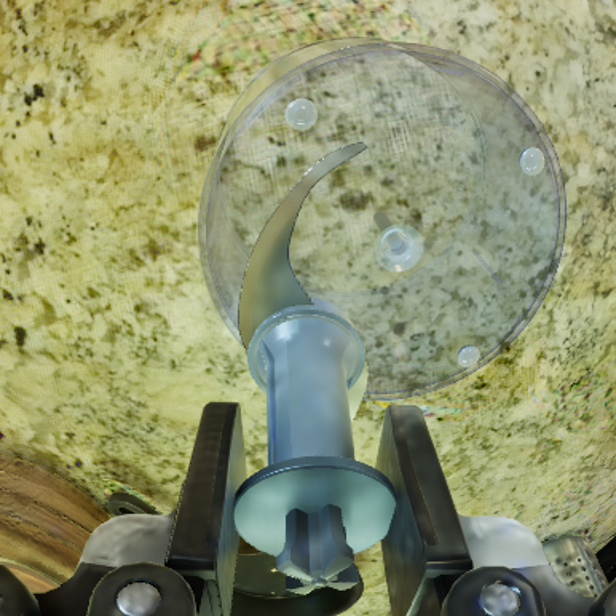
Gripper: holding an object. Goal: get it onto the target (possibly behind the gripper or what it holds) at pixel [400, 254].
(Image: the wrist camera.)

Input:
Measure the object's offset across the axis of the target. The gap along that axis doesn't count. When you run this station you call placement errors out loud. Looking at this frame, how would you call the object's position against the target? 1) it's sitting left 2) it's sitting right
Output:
1
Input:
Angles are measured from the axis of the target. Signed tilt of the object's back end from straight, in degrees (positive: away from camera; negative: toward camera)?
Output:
-2°
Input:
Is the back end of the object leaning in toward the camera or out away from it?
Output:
toward
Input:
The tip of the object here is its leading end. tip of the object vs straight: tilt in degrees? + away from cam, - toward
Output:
+2°
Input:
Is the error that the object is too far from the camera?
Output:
Yes
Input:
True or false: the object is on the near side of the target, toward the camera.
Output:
False
